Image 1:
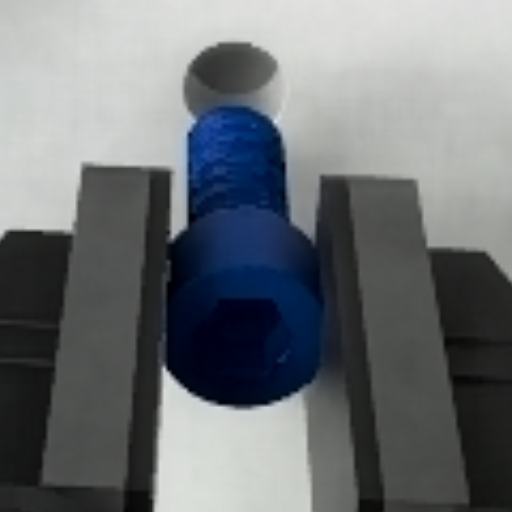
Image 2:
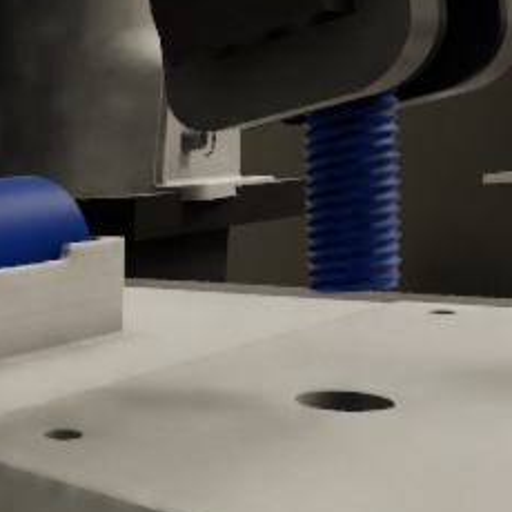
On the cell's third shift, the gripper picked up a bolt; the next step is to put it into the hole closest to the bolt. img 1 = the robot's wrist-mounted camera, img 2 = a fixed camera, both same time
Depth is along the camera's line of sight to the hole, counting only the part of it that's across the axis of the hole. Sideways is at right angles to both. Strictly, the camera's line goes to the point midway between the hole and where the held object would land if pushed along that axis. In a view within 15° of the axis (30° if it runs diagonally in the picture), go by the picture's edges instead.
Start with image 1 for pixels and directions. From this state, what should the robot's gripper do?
Tilt the bolt's back end 5° nearer to the camera, pivoting on its leading end. Then push it straight in.
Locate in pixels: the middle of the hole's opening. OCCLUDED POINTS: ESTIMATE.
[234, 89]
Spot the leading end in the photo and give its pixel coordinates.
[235, 144]
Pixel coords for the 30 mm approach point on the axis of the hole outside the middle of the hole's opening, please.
[237, 242]
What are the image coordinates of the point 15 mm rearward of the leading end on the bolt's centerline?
[239, 241]
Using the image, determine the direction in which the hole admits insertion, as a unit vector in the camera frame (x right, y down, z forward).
[0.04, -0.32, 0.95]
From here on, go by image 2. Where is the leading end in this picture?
[353, 287]
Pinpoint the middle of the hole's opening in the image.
[342, 400]
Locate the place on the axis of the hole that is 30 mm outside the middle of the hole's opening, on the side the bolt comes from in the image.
[369, 104]
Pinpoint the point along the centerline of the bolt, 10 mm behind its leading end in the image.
[351, 189]
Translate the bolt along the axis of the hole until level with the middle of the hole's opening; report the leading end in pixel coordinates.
[343, 399]
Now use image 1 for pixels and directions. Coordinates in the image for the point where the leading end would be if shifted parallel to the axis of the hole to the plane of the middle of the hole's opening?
[234, 89]
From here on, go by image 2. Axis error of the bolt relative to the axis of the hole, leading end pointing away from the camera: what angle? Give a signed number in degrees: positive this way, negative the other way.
-1
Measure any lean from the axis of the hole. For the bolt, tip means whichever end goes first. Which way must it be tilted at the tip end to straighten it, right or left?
left
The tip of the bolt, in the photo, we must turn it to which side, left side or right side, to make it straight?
left
